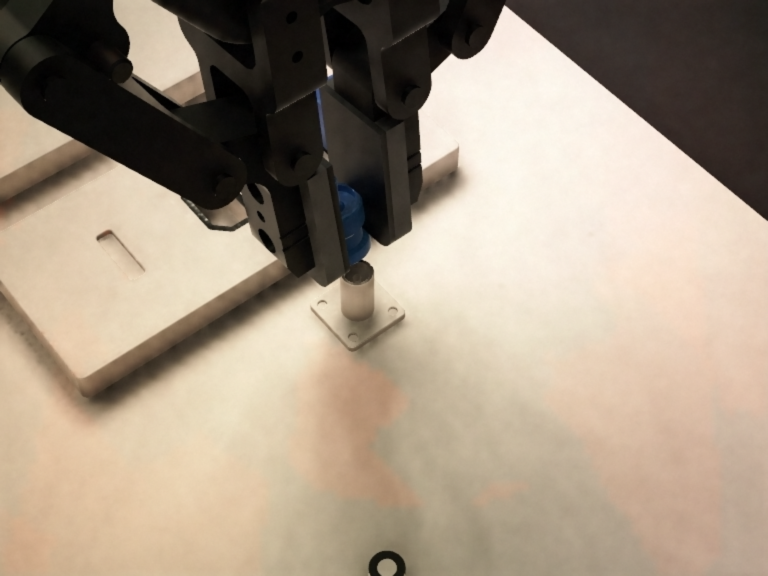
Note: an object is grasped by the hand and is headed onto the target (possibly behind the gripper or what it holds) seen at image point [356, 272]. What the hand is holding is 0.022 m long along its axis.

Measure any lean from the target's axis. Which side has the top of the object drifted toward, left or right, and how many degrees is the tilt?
Left, 7°
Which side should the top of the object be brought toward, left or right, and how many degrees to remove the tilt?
Right, 7°
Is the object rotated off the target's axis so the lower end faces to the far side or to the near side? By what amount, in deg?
Near side, 8°
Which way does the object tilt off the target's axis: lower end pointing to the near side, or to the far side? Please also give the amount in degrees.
Near side, 8°
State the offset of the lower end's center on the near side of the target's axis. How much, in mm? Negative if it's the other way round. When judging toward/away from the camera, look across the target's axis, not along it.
-5.9
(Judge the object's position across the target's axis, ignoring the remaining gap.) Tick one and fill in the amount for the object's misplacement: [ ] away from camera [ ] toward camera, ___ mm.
Away from camera, 5.9 mm
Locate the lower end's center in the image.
(341, 248)
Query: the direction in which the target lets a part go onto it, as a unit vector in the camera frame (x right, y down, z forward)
[0.00, 0.58, 0.82]
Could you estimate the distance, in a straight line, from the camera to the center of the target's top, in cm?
32.0 cm
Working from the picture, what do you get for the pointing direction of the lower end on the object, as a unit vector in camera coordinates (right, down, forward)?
[0.12, 0.68, 0.73]
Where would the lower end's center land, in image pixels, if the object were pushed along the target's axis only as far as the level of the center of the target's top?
(342, 252)
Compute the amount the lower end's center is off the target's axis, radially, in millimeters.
6.8 mm
